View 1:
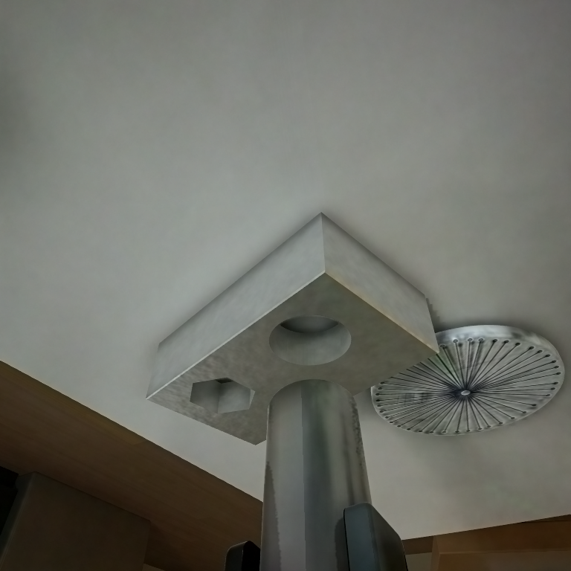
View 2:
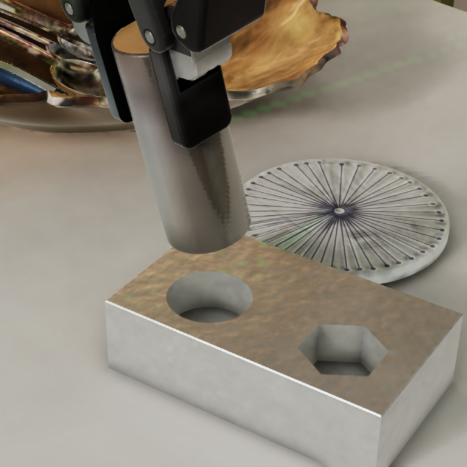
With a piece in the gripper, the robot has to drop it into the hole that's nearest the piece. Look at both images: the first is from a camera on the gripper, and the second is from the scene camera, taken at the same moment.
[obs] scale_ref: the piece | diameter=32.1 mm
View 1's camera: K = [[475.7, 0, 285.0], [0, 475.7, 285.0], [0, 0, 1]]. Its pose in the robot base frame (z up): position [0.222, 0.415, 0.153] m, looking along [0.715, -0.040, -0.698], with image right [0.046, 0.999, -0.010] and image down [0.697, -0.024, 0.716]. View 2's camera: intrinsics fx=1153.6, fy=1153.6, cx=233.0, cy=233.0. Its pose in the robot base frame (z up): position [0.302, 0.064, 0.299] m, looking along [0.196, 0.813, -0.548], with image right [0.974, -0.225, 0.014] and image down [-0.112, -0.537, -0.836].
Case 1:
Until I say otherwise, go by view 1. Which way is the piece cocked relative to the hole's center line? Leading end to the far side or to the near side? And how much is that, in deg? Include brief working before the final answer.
If it were straight, the piece would be seen about 60° from end-on
It's seen about 48° from end-on
Its back end leans 60 - 48 = 12° to the near side, so its leading end points to the far side
Answer: 12 degrees to the far side
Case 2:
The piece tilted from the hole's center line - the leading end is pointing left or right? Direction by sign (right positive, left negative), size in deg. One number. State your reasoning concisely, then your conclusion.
Leading end at (312, 410)
50 mm back along its center line: (319, 551)
If it were straight, that would be at (317, 566)
The difference has a component of 2.6 px right
At about 3.57 px/mm, that's 2.6 / 3.57 = 0.7 mm
Its back end leans asin(0.7 / 50) = 1° that way, so its leading end points left
Answer: -1
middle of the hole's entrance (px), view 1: (309, 341)
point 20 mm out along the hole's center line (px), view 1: (311, 383)
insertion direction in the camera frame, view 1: [0.01, -0.72, 0.70]
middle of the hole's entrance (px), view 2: (209, 296)
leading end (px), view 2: (208, 228)
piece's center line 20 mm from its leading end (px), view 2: (197, 184)
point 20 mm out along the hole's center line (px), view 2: (209, 253)
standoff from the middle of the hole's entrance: 31.3 mm
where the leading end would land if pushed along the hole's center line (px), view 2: (208, 296)
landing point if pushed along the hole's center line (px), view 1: (310, 341)
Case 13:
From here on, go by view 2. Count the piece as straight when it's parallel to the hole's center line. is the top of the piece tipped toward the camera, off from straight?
yes
